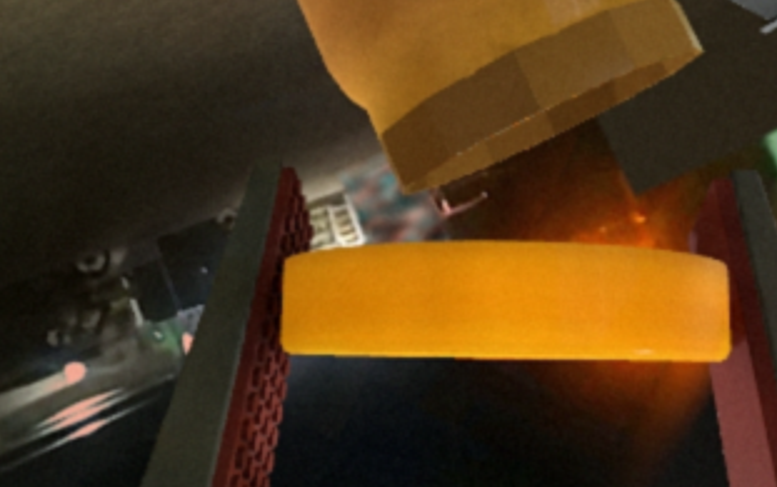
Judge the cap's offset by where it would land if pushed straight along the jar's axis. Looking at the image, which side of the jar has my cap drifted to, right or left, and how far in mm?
Left, 19.7 mm

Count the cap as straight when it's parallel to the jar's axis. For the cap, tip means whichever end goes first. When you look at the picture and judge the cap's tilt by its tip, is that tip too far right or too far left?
The tip is too far right.

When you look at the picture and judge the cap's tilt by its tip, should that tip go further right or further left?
The tip should go further left.

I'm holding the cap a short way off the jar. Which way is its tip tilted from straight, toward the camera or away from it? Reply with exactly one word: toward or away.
away

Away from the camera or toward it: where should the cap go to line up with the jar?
Away from it

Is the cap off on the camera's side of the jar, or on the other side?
the camera's side
